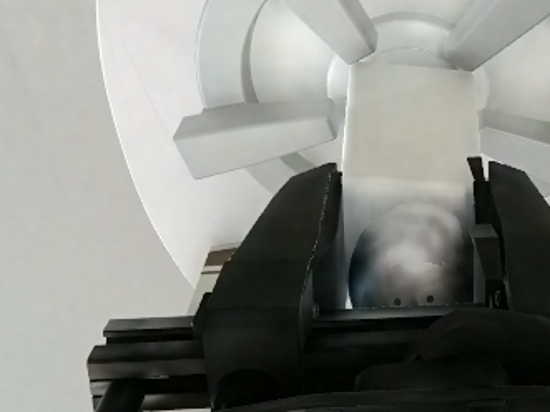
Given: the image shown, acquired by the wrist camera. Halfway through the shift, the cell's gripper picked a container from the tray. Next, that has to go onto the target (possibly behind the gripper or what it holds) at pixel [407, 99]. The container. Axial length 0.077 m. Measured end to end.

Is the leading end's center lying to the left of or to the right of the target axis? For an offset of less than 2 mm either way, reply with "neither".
neither
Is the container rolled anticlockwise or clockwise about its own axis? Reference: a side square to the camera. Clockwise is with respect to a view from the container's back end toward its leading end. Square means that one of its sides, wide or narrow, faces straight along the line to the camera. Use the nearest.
Clockwise
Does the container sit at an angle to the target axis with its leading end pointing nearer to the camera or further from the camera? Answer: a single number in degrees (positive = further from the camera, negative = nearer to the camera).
13
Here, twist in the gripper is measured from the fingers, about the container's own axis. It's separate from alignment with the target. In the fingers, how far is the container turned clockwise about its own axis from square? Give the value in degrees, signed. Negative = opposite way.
7
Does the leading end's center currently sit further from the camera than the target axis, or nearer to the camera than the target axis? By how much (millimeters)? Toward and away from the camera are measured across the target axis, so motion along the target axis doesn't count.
Nearer, 3 mm
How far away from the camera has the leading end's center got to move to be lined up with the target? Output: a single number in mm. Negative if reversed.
3
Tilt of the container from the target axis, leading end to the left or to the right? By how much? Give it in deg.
Left, 2°
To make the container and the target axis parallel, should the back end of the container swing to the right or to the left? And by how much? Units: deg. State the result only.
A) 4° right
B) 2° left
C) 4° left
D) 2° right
B
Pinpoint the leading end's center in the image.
[407, 122]
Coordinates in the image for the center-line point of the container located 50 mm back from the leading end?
[407, 227]
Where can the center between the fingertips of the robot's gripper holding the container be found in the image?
[407, 208]
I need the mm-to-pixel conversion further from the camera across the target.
2.6
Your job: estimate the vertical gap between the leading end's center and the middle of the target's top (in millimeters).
15 mm
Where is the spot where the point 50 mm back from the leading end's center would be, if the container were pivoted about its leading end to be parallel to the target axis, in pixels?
[395, 266]
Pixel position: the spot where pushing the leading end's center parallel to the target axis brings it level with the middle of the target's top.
[409, 90]
